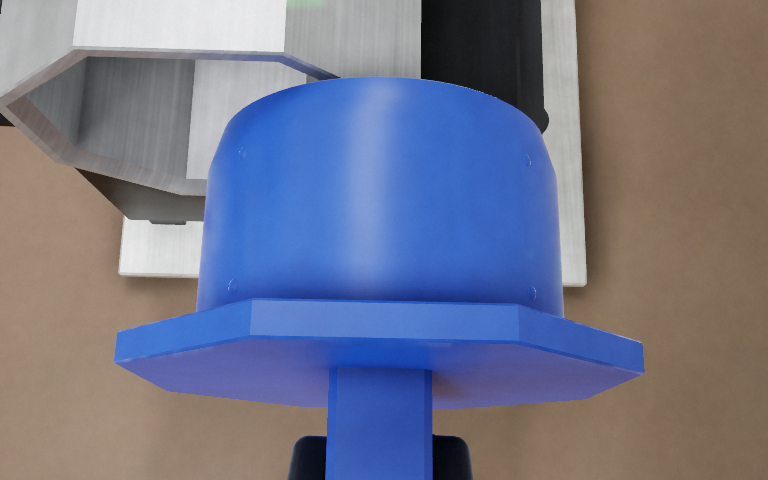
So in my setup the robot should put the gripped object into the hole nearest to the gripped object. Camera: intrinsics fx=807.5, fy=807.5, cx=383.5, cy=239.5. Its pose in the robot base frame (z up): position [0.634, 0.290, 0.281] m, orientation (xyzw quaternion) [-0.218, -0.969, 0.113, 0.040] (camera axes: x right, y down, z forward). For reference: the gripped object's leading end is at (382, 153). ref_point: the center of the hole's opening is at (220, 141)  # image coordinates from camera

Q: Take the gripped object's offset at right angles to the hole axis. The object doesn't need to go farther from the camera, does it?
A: Yes, it does.
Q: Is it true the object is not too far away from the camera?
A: Yes
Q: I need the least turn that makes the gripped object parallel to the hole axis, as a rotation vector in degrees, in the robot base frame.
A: [-3, 2, 0]
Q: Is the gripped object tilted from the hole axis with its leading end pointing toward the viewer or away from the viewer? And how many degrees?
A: 4° away
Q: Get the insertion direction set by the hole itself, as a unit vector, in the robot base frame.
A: [-0.45, -0.89, 0.00]
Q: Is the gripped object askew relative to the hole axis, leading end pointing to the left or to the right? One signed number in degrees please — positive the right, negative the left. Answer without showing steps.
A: 0
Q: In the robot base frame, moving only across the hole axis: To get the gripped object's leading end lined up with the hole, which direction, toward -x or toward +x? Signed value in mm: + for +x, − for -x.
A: 21.7
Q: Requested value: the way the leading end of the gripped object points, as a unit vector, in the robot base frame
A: [-0.45, -0.89, -0.07]
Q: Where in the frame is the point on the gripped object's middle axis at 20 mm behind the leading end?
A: (380, 288)
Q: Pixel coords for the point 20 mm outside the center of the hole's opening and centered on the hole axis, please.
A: (211, 272)
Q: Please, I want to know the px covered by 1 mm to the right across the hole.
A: 6.8
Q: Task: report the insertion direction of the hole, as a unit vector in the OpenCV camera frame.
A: [0.02, -0.97, 0.24]
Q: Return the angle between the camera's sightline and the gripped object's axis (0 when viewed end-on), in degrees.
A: 66
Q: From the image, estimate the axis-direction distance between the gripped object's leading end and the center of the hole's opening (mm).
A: 2.7
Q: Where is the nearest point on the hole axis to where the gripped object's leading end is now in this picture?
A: (219, 158)
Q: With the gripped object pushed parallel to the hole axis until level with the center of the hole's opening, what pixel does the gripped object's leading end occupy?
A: (383, 135)
